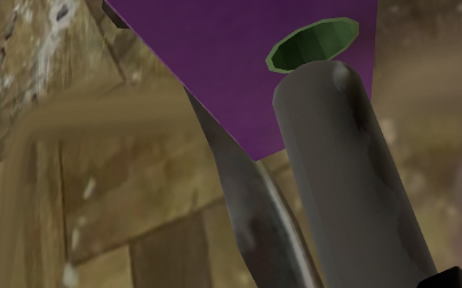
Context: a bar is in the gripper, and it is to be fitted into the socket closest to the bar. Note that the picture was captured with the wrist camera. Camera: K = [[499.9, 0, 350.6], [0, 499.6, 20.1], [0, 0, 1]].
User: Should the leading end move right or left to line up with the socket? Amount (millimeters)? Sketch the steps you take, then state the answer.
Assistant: Leading end at (308, 68), socket at (313, 46)
Gap along the axis ≈ 5.3 mm
Pushed straight in, it lands at (300, 47)
Its miss has a component of 13.2 px left
Scale that way ≈ 4.42 px/mm
Offset = 13.2 / 4.42 = 3.0 mm
Final answer: right, 3.0 mm
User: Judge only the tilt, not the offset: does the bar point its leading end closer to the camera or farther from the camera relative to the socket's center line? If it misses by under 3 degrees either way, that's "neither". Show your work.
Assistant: If it were straight, the bar would be seen about 68° from end-on
It's seen about 68° from end-on
Its back end leans 68 - 68 = 0°
Final answer: neither
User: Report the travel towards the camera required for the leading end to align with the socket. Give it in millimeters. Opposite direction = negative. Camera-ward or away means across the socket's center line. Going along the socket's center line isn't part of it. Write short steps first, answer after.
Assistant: Leading end at (308, 68), socket at (313, 46)
Gap along the axis ≈ 5.3 mm
Pushed straight in, it lands at (300, 47)
Its miss has a component of 4.6 px closer to the camera
Scale that way ≈ 1.8 px/mm
Offset = 4.6 / 1.8 = 2.6 mm
Final answer: -2.6
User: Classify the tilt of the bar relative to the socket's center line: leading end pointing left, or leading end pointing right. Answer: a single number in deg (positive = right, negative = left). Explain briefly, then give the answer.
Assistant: Leading end at (308, 68)
30 mm back along its center line: (355, 203)
If it were straight, that would be at (364, 199)
The difference has a component of 10.2 px left
At about 5.18 px/mm, that's 10.2 / 5.18 = 2.0 mm
Its back end leans asin(2.0 / 30) = 4° that way, so its leading end points right
Final answer: 4
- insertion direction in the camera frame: [-0.40, -0.81, 0.42]
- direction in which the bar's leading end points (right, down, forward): [-0.34, -0.83, 0.43]
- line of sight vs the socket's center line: 66 degrees
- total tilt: 4 degrees
